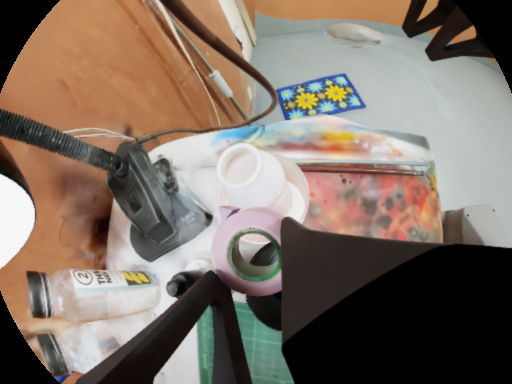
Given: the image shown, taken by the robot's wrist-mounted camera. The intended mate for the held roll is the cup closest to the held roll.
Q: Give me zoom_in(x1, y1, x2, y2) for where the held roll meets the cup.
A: zoom_in(150, 90, 440, 380)
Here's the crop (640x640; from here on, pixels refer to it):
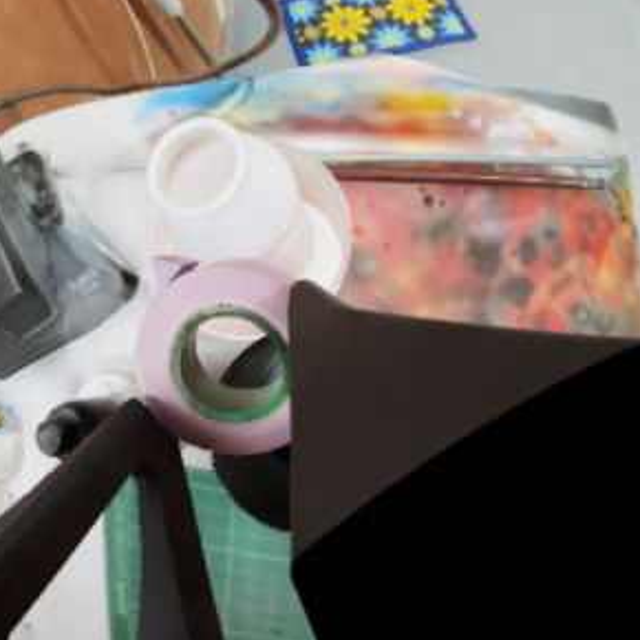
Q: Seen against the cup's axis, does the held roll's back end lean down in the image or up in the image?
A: down
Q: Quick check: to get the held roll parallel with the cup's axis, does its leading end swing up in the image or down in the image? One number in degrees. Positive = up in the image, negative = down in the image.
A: -14
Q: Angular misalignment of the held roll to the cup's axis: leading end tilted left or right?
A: left
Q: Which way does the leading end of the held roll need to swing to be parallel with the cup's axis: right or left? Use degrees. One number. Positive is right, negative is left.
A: +3
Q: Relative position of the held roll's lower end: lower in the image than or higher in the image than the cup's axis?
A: higher
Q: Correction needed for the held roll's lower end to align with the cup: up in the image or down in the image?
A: down
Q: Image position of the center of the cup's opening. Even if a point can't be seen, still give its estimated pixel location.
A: (317, 436)
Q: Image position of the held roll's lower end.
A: (243, 345)
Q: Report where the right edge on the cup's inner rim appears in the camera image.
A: (431, 430)
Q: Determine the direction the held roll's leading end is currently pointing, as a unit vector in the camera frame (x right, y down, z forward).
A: [0.22, 0.03, 0.98]
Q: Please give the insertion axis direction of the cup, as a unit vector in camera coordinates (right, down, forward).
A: [0.28, 0.27, 0.92]
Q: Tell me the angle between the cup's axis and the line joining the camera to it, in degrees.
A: 14
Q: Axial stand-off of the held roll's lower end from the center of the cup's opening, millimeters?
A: Hard to tell from nearly end-on: about 11 to 24 mm. A side view would help.
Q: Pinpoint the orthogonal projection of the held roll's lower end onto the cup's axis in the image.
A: (310, 452)
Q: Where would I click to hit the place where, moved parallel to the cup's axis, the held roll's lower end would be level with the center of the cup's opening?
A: (259, 344)
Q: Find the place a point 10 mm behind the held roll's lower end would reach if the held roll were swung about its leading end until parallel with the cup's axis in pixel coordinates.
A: (231, 345)
